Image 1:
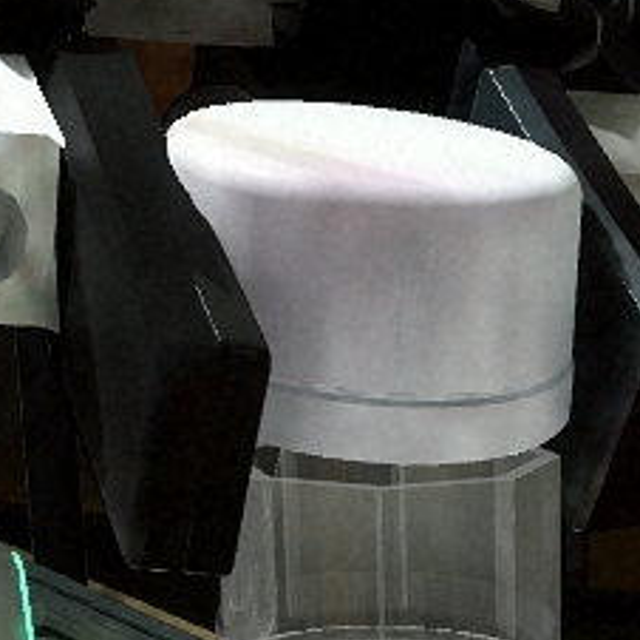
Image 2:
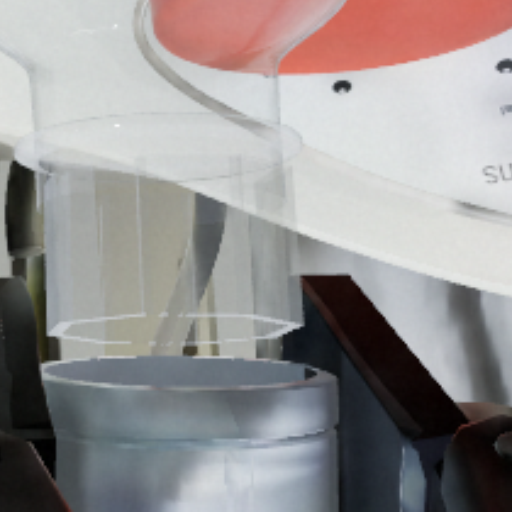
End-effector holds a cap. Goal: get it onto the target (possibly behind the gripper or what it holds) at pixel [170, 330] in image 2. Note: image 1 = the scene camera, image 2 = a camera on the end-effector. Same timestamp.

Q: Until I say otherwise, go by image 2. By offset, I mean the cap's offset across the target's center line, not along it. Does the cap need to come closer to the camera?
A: No.
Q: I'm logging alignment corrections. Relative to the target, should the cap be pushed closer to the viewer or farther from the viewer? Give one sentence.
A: It should be pushed farther from the viewer.
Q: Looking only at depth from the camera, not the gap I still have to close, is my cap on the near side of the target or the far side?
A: It's on the near side.
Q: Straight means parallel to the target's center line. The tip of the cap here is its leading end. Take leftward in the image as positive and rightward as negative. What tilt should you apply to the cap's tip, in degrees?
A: 1.8°
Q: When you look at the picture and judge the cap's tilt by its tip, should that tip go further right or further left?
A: The tip should go further left.
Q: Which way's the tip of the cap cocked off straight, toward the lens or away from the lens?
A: Toward
